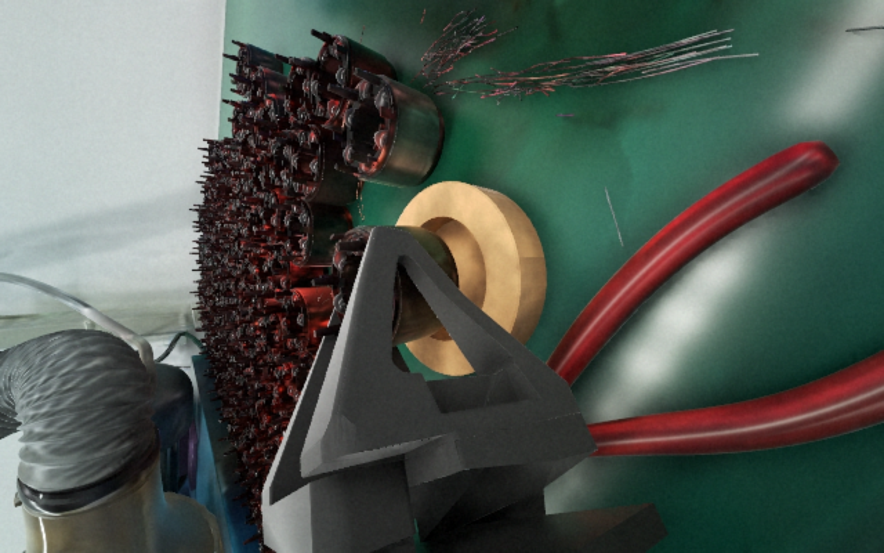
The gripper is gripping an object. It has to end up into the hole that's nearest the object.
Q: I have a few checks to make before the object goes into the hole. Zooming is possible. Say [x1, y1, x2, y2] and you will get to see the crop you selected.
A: [310, 150, 560, 400]
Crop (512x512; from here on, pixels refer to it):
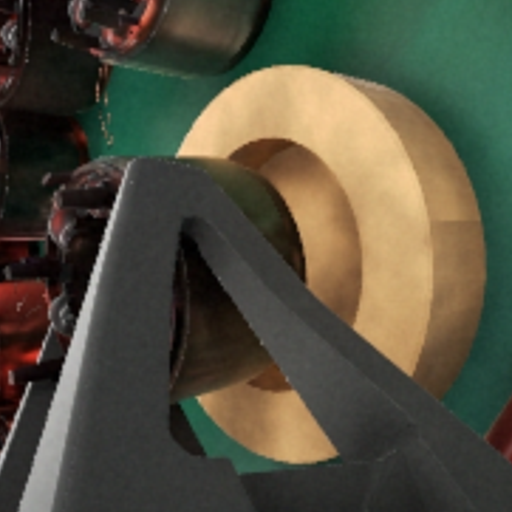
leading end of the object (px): [232, 269]
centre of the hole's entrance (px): [264, 265]
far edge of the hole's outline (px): [189, 268]
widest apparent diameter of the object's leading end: 208 px
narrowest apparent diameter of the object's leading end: 133 px
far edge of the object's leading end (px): [173, 271]
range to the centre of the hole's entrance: 14.6 cm
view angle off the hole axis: 48°
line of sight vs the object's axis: 51°
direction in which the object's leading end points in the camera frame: [0.73, -0.10, 0.68]
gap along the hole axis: 3 mm
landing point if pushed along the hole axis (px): [241, 268]
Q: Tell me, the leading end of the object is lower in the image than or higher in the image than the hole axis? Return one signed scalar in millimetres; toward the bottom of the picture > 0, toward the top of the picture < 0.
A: 1
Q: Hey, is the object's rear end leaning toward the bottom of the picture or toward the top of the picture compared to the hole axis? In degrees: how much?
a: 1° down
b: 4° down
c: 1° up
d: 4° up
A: b
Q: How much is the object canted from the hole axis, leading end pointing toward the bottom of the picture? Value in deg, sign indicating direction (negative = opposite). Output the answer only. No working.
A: -4
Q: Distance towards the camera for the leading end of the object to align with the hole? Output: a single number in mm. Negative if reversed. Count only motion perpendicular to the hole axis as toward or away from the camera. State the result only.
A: 7
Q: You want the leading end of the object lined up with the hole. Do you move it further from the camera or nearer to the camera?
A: nearer
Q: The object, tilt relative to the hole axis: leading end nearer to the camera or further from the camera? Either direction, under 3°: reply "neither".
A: neither
